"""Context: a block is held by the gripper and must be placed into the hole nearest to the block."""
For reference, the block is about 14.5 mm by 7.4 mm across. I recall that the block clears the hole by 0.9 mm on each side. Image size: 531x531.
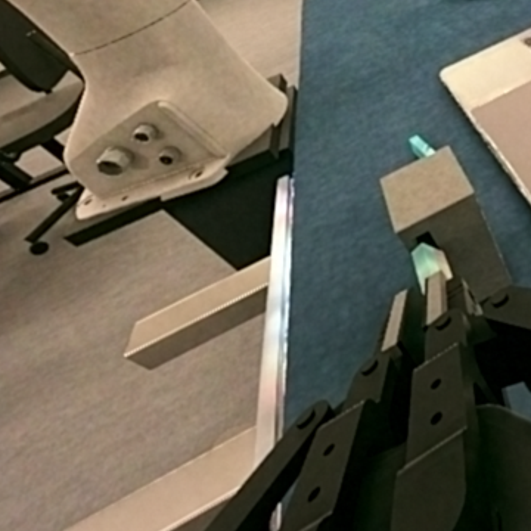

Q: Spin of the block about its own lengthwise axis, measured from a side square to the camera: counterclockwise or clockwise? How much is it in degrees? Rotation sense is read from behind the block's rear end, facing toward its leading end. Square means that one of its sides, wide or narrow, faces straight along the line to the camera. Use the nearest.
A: 35° counterclockwise
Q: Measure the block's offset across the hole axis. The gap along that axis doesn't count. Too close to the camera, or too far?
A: Too far.
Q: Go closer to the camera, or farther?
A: Closer.
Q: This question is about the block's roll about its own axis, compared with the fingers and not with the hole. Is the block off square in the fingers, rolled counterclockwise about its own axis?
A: Yes
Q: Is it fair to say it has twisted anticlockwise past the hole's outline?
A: Yes
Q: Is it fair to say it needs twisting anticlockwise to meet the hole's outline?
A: No
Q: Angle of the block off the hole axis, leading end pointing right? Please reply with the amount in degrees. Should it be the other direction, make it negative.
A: 1
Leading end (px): (427, 252)
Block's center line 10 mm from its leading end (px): (433, 269)
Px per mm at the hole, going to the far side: 1.4
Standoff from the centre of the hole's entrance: 0.8 mm
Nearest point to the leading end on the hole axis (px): (426, 246)
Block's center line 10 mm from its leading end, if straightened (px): (433, 269)
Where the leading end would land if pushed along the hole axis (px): (427, 250)
